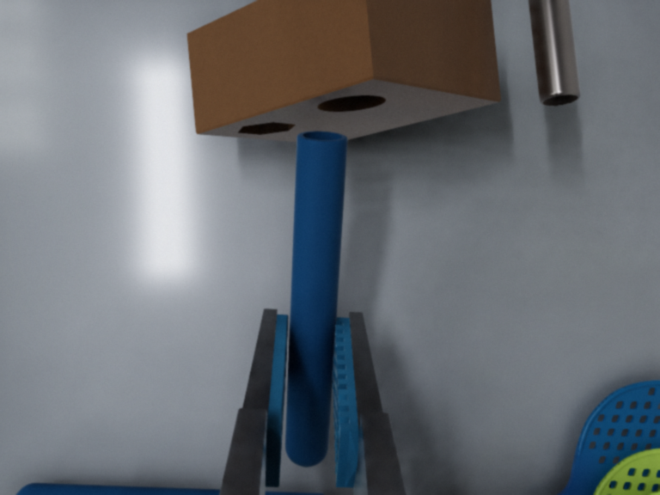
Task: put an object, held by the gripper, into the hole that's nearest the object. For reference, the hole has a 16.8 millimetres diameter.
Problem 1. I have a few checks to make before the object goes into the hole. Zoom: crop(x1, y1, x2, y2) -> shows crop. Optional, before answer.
crop(210, 40, 480, 310)
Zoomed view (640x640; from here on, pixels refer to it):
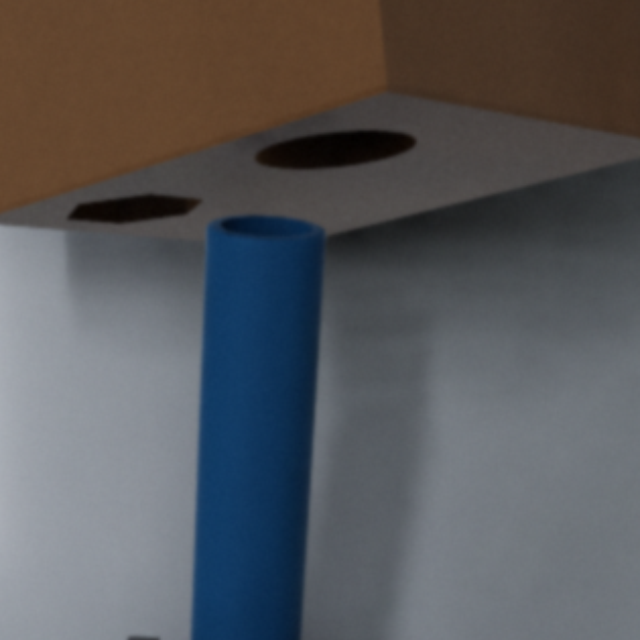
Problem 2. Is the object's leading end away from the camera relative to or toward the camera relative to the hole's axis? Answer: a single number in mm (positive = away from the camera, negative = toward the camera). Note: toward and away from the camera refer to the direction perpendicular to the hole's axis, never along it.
-2.7
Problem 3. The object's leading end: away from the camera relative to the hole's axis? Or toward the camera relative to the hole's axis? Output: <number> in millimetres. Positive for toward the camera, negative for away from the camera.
+2.7
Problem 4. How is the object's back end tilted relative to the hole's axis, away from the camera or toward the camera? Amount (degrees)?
Away, 22°
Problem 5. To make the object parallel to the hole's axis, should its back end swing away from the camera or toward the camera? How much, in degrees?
Toward, 22°
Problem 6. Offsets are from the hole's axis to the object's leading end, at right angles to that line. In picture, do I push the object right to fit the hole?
Yes
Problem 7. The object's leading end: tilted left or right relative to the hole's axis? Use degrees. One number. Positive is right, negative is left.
+9
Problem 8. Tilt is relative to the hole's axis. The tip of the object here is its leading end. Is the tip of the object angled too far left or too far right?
Too far right
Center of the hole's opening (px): (335, 150)
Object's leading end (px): (266, 226)
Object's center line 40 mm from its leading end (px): (248, 586)
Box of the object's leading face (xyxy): [206, 213, 326, 239]
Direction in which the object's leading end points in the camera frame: [0.05, -0.94, -0.35]
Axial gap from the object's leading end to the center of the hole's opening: 7.6 mm
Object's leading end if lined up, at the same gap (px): (342, 223)
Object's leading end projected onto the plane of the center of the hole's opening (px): (259, 152)
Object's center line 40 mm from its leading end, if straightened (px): (303, 617)
